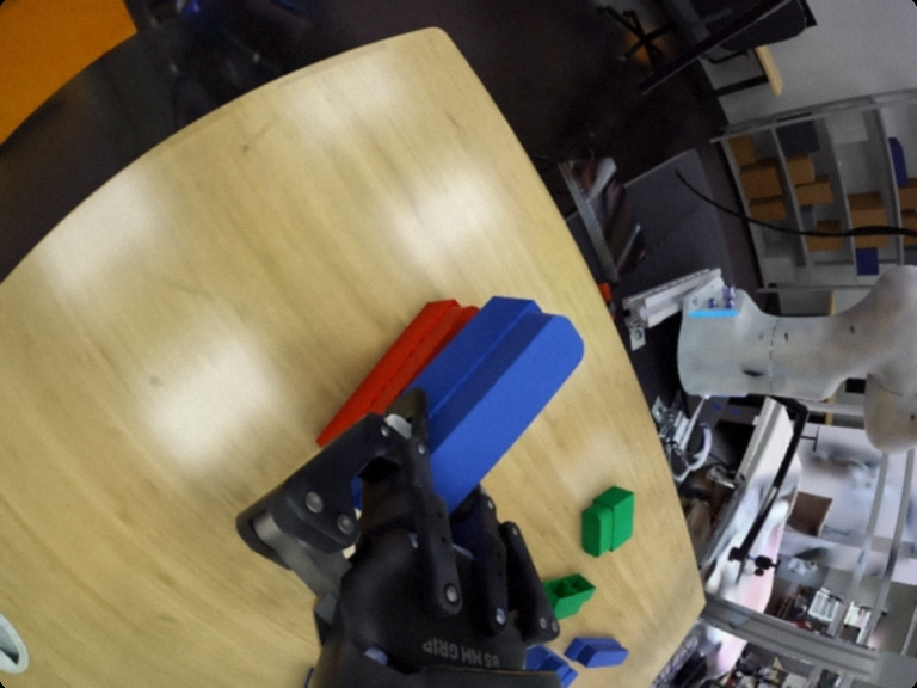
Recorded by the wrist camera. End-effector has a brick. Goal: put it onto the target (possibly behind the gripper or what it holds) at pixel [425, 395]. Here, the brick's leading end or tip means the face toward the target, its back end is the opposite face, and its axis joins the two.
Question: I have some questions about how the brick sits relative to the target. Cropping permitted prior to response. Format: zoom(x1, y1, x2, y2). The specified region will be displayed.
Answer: zoom(250, 220, 590, 560)
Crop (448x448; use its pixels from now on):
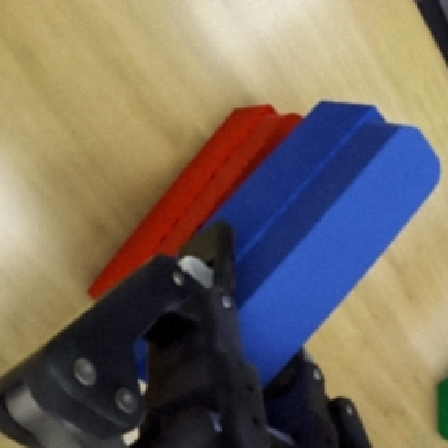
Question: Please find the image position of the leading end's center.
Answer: [243, 234]
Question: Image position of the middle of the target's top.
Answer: [231, 231]
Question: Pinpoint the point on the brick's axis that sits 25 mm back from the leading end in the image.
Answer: [268, 252]
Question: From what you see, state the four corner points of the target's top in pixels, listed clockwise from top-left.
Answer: [292, 104], [329, 147], [168, 363], [117, 328]
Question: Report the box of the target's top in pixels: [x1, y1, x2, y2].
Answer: [117, 104, 329, 363]
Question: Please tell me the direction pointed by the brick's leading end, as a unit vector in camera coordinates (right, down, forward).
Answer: [-0.42, -0.15, 0.89]
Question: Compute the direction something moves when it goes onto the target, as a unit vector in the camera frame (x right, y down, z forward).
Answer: [-0.52, -0.03, 0.86]
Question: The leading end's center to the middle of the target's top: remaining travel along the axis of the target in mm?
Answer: 10.9 mm
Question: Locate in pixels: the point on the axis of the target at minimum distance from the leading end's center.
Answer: [243, 235]
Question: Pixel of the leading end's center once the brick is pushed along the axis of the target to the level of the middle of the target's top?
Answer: [231, 230]
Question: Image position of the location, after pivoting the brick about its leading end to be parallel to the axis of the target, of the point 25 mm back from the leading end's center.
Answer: [274, 244]
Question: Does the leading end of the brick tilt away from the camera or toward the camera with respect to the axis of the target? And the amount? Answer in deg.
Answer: away, 3 degrees
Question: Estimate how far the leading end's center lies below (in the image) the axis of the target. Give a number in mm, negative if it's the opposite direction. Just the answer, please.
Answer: -0.4
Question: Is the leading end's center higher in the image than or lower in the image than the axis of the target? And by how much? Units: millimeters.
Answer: higher, 0.4 mm
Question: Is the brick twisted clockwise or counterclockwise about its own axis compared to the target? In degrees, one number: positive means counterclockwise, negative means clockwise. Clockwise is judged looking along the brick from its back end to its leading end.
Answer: -1
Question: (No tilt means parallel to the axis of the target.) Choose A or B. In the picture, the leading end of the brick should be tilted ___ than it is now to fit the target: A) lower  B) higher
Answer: A
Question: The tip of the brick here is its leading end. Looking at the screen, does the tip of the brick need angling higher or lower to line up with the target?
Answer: Lower
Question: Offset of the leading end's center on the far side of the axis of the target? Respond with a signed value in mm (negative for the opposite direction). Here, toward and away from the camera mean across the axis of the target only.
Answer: -0.3
